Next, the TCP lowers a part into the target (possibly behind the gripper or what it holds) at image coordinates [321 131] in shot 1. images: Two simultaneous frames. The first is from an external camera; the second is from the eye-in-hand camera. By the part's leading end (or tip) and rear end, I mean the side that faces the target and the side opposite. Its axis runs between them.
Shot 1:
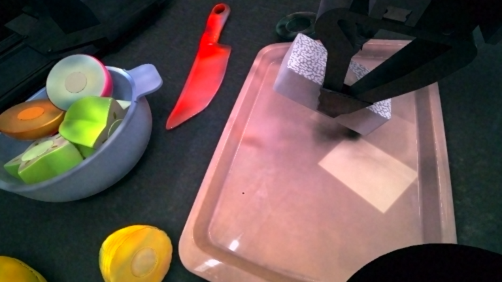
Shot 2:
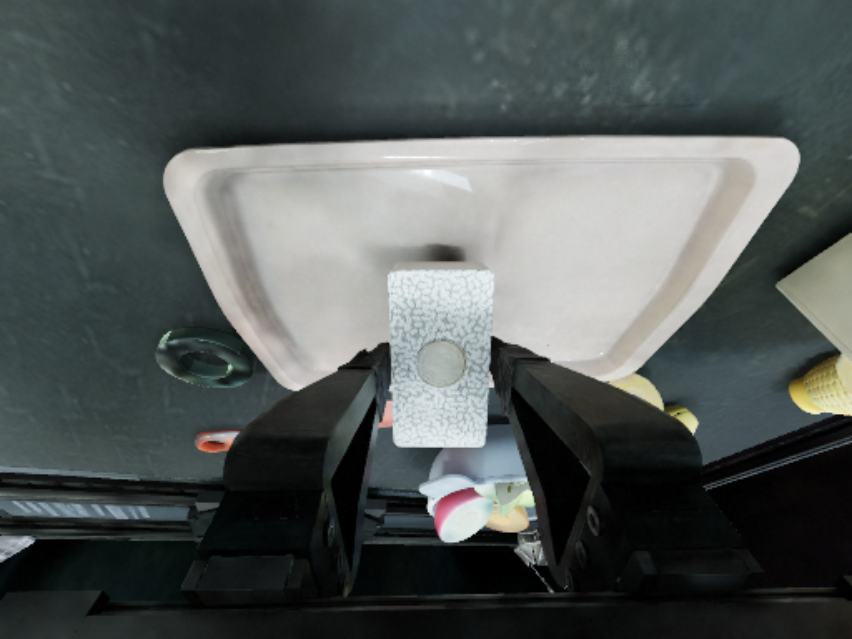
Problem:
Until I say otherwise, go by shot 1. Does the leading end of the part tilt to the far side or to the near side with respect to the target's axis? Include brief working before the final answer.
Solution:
Leading end at [324, 95]
10 mm back along its center line: [332, 86]
If it were straight, that would be at [324, 84]
The difference has a component of 0.4 px to the near side
At about 1.08 px/mm, that's 0.4 / 1.08 = 0.4 mm
Its rear end leans asin(0.4 / 10) = 2° that way, so its leading end points to the far side
=> Far side
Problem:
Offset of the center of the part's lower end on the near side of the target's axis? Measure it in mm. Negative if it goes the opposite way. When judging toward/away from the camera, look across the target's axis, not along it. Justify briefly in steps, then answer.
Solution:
Shot 1: leading end at [324, 95], target at [321, 131]
Shot 2: leading end at [439, 345], target at [463, 304]
Let g be the gap along the axis, d the offset away from shot 1's camera, and s the offset to the right in shot 1
s ≈ 2.8 mm
In shot 1 it looks 24.5 mm out along the axis: 0.6 g + 0.8 d - 0.01 s = 24.5
In shot 2 it looks -12.7 mm across the axis (right is positive): -1.0 d + 0.02 s = -12.7
Solving: g = 23.9 mm, d = 12.8 mm
=> -12.8
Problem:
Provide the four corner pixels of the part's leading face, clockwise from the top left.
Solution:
[284, 55], [369, 99], [367, 137], [271, 90]
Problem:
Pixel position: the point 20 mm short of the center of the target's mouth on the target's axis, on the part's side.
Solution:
[320, 113]
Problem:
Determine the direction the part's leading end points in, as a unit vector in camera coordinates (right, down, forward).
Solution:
[-0.32, 0.46, 0.83]
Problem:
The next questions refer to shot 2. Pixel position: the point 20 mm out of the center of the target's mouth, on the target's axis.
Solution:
[468, 338]
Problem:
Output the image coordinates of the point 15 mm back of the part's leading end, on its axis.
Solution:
[440, 359]
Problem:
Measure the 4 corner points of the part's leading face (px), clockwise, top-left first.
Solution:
[394, 261], [485, 261], [478, 418], [398, 418]
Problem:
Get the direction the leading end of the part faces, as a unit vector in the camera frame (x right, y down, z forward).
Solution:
[0.01, -0.28, 0.96]
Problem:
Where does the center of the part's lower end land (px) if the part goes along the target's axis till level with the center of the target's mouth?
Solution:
[435, 304]
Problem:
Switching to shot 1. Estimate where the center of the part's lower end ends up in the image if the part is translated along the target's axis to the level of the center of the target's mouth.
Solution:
[324, 117]
